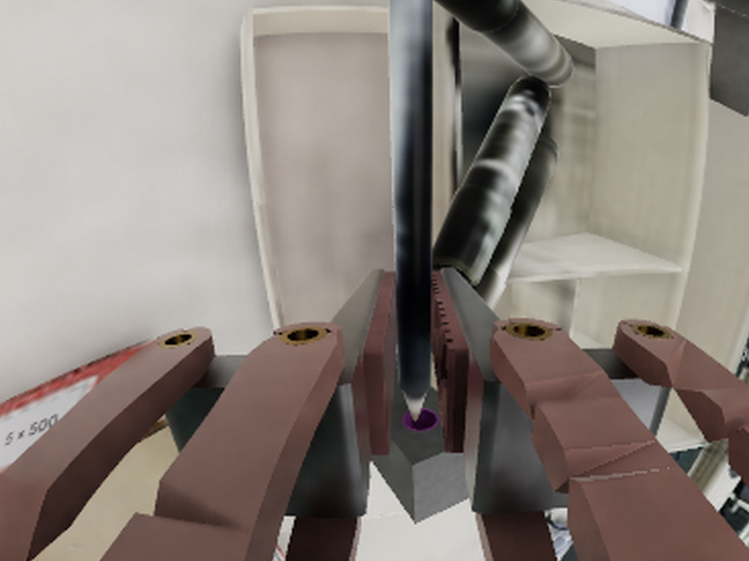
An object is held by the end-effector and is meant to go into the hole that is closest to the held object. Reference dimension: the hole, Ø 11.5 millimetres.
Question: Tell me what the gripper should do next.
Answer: Swing the object's back end 9 degrees further from the camera, pivoting on its leading end. Move the object 2 mm to the right and 1 mm further from the camera. Then push it straight in.
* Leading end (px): (415, 420)
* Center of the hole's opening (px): (420, 419)
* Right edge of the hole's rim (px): (436, 418)
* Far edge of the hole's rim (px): (420, 409)
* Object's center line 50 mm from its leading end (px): (413, 298)
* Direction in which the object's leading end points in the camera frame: [0.01, 0.78, 0.63]
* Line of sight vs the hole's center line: 51 degrees
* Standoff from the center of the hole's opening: 0 mm
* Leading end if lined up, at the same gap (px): (420, 418)
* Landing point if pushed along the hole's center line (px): (415, 420)
